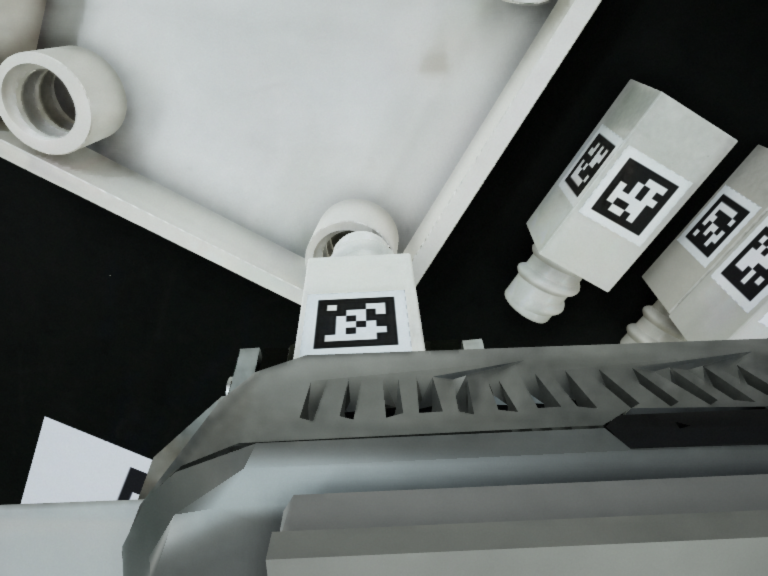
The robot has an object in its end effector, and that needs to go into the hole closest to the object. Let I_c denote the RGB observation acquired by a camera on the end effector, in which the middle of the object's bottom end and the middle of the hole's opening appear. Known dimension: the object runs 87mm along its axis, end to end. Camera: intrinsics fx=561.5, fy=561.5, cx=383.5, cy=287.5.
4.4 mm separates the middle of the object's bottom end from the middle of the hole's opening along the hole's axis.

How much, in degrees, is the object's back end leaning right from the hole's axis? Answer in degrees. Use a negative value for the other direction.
8
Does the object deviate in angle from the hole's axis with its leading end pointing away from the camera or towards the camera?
Towards
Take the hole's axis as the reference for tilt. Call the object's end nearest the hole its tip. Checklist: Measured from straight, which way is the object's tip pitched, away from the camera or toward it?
The tip is pitched 4° toward the camera.
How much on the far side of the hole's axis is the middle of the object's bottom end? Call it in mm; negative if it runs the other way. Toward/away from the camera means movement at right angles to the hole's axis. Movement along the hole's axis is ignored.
-5.9
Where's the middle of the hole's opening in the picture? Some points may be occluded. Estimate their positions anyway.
[347, 261]
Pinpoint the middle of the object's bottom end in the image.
[361, 255]
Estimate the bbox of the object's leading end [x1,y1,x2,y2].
[332, 229, 390, 279]
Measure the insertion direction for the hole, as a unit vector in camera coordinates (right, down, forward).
[0.07, -0.46, 0.88]
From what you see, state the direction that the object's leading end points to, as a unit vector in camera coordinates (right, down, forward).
[-0.04, -0.55, 0.83]
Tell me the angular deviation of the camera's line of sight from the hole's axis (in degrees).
26
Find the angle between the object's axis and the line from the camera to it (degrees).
30
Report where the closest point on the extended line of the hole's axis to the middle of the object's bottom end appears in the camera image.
[345, 266]
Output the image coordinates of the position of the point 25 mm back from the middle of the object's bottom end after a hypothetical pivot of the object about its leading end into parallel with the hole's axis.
[352, 288]
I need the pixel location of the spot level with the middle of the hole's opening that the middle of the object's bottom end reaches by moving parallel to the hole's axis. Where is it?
[363, 250]
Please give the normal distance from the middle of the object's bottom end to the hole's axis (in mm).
7.3
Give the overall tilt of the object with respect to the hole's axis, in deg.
9
